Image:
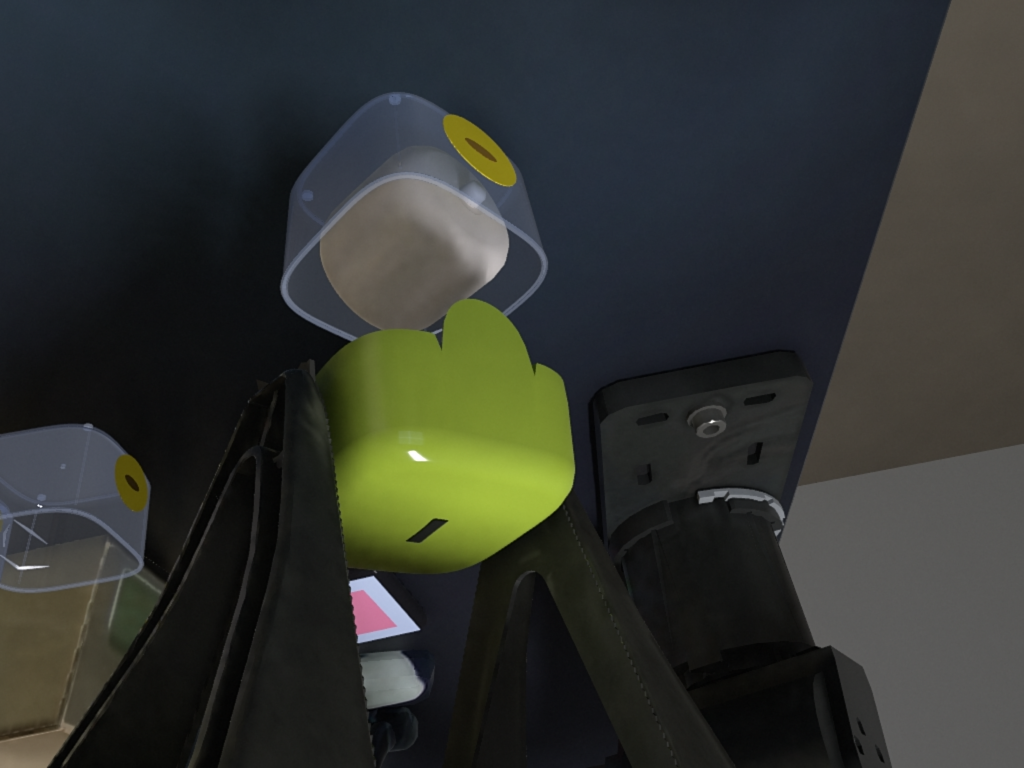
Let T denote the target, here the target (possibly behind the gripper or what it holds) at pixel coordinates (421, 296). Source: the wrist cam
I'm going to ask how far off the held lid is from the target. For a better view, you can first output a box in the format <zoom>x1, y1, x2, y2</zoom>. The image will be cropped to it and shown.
<zoom>130, 90, 720, 680</zoom>
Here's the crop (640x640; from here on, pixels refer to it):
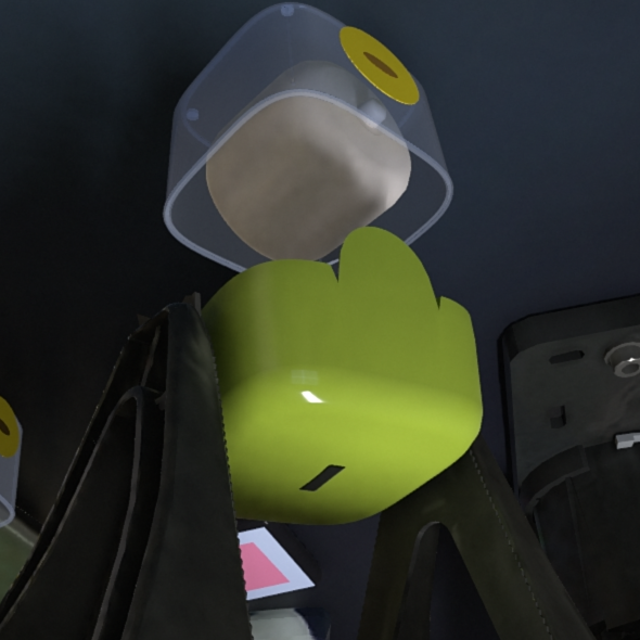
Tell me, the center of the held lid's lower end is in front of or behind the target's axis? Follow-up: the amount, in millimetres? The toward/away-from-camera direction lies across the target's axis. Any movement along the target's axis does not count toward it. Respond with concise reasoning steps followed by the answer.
Leading end at [307, 307], target at [315, 223]
Gap along the axis ≈ 25.2 mm
Pushed straight on, it lands at [297, 200]
Its miss has a component of 24.8 px toward the viewer
Scale that way ≈ 3.77 px/mm
Offset = 24.8 / 3.77 = 6.6 mm
Final answer: in front, 6.6 mm
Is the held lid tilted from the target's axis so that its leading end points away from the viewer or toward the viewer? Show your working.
Leading end at [307, 307]
30 mm back along its center line: [321, 473]
If it were straight, that would be at [321, 467]
The difference has a component of 7.1 px away from the viewer
At about 3.2 px/mm, that's 7.1 / 3.2 = 2.2 mm
Its rear end leans asin(2.2 / 30) = 4° that way, so its leading end points toward the viewer
Final answer: toward
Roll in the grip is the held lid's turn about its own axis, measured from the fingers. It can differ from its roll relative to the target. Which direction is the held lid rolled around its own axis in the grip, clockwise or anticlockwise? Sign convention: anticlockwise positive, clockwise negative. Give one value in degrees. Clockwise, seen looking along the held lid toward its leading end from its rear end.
10
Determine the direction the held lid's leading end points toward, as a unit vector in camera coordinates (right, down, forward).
[-0.14, -0.83, 0.54]
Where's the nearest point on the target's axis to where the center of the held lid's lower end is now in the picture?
[326, 329]
